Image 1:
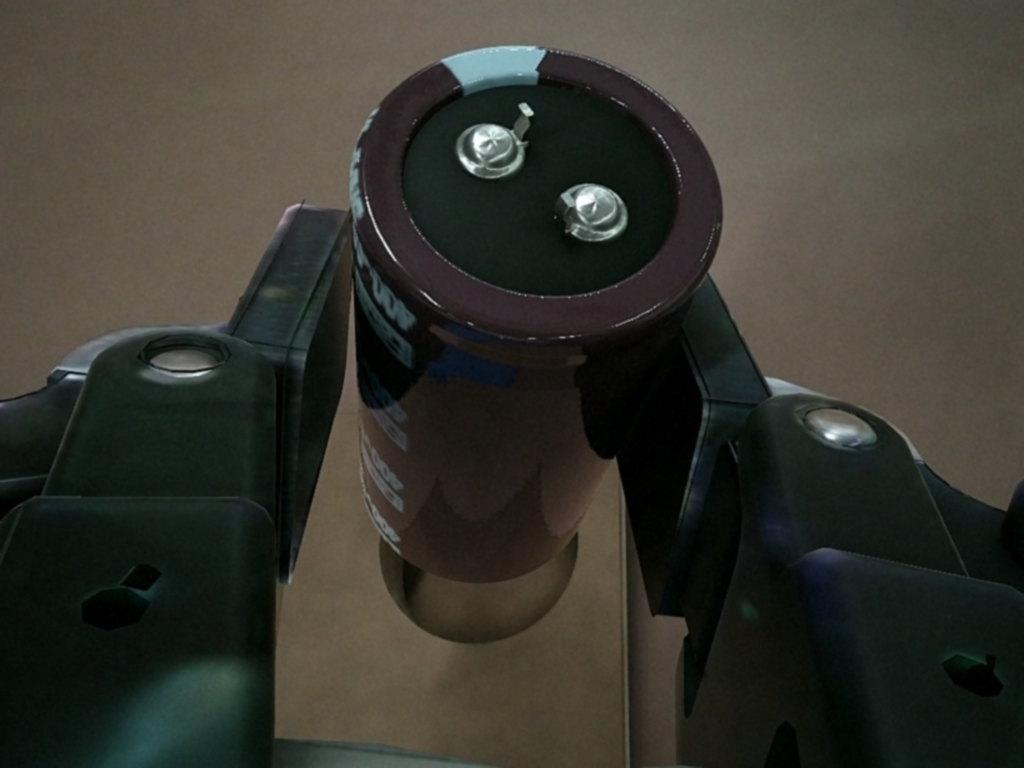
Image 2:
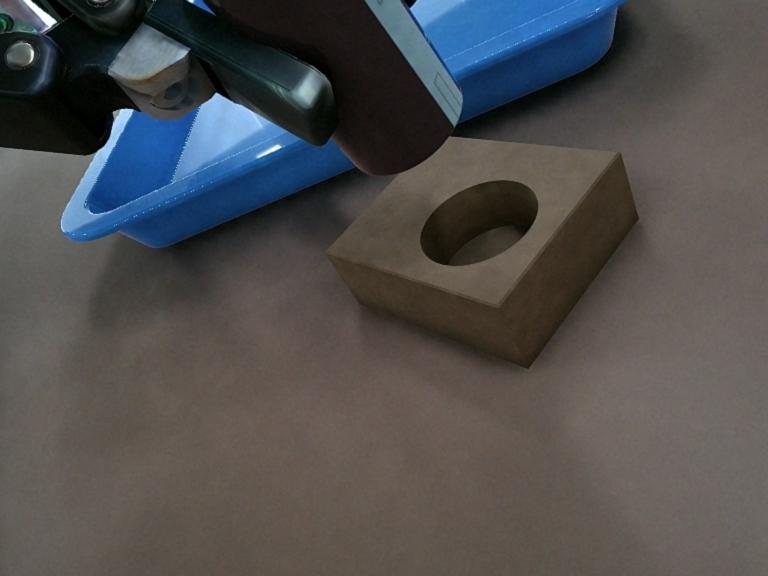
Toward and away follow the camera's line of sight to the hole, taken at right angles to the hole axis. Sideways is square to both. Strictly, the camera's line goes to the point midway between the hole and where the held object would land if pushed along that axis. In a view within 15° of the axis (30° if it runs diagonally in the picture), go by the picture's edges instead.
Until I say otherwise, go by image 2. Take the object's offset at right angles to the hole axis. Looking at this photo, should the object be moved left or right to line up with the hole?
It should be moved right.
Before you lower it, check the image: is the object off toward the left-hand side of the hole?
Yes
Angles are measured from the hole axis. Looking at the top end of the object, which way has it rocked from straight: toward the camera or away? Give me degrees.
Toward the camera, 11°
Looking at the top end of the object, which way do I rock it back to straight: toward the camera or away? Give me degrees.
Away from the camera, 11°
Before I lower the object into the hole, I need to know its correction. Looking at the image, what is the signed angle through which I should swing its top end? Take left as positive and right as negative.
-9°
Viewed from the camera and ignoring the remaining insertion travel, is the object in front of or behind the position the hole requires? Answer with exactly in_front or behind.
in_front
